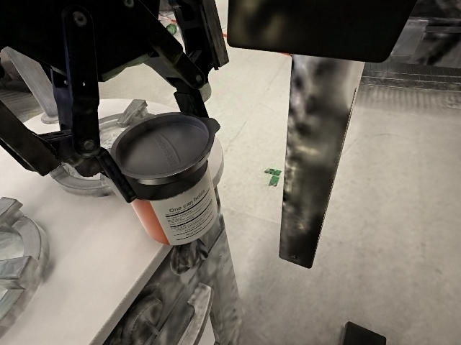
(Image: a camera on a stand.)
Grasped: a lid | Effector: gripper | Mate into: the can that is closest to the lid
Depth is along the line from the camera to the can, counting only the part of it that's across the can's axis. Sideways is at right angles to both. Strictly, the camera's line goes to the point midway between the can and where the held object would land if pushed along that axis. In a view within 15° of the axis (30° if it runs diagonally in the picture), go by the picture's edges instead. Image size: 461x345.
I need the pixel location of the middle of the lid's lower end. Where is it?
(165,150)

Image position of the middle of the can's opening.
(164,167)

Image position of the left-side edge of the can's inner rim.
(121,181)

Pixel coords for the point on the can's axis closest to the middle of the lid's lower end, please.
(155,144)

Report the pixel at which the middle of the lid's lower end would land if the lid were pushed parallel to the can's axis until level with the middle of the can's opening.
(173,173)

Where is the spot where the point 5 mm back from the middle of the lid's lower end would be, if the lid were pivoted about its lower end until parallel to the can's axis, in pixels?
(163,144)

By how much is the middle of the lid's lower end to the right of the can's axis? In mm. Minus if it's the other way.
4.8

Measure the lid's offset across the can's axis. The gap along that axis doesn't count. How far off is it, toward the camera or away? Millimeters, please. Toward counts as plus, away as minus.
+9.8 mm

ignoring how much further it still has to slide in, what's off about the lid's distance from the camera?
it's too close
